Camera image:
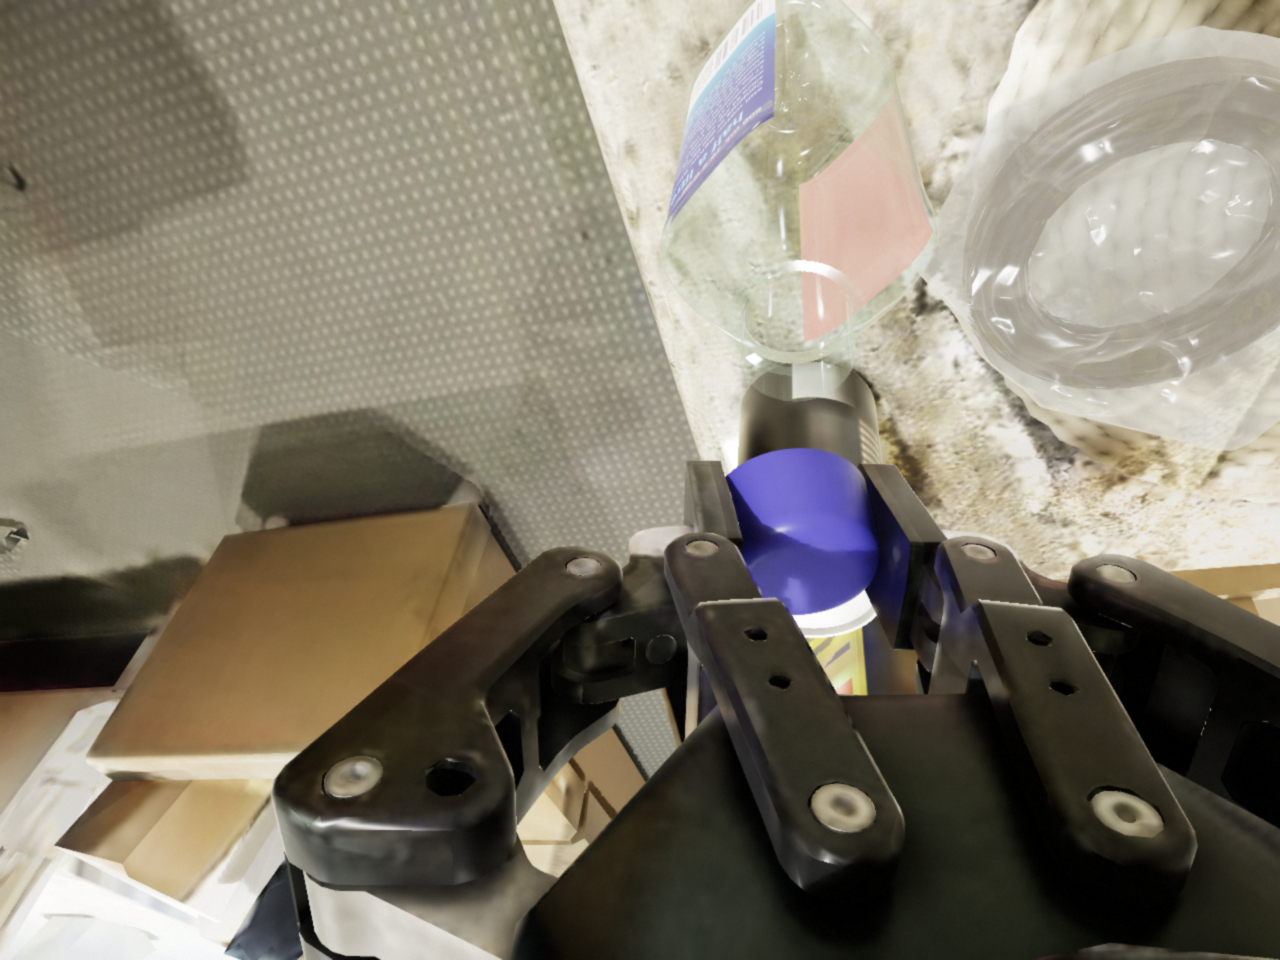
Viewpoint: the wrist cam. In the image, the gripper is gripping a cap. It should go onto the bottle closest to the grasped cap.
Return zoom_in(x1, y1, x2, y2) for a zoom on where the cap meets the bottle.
zoom_in(610, 250, 1010, 650)
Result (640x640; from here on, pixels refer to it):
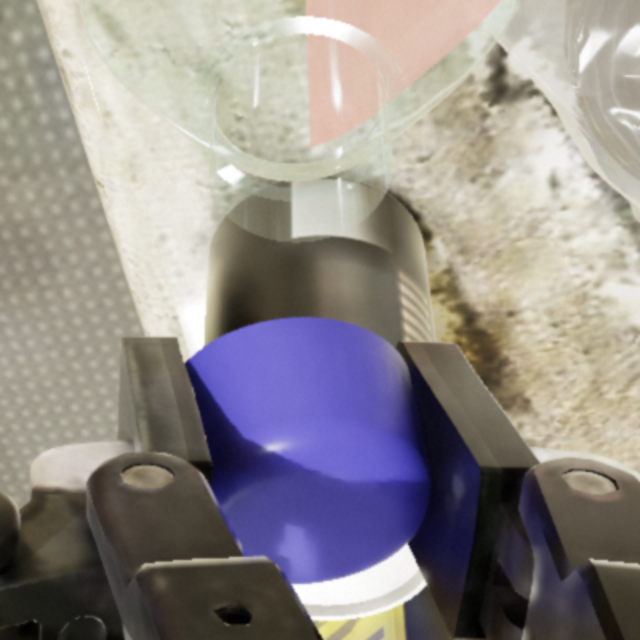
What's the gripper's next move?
Tilt the cap's tail end 6 deg left and 3 deg toward the camera, pivoting on its leading end. Move the cap 2 mm right and 11 mm toward the camera. Then guide it straight on.
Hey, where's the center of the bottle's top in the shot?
[299, 172]
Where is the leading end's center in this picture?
[286, 400]
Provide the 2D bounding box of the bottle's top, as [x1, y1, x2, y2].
[207, 95, 393, 242]
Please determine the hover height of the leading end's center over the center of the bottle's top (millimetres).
34
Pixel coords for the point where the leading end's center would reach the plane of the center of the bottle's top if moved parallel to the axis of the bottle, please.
[285, 233]
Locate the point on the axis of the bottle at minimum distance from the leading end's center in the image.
[302, 338]
